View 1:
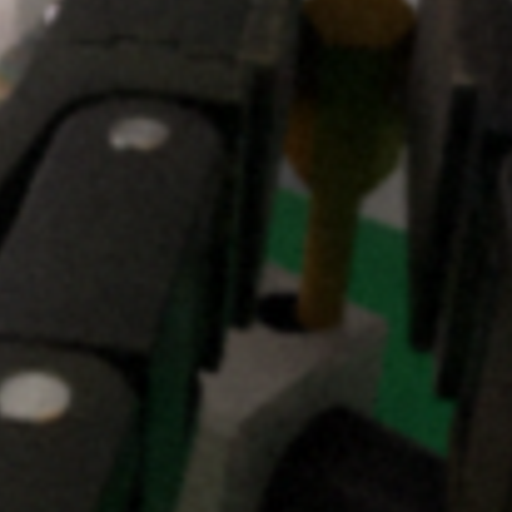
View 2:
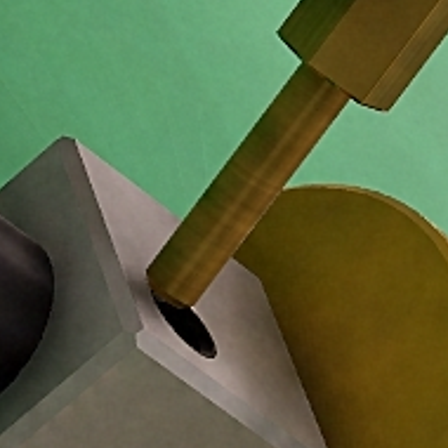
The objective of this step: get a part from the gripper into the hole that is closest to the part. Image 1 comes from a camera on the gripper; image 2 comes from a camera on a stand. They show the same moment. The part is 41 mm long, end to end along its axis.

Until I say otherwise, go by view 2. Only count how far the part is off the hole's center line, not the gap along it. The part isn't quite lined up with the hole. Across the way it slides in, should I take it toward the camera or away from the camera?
away
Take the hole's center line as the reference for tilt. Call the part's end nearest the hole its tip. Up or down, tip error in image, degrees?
Down 12°
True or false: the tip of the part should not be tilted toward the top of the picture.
False
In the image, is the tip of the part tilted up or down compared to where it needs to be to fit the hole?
down
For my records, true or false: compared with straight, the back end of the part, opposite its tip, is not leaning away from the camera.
False
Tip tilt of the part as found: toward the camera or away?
As found, the tip is tilted 6° toward the camera.
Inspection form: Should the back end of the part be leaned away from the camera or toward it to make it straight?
The back end should be leaned 6° toward the camera.
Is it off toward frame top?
Yes
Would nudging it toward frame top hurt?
Yes
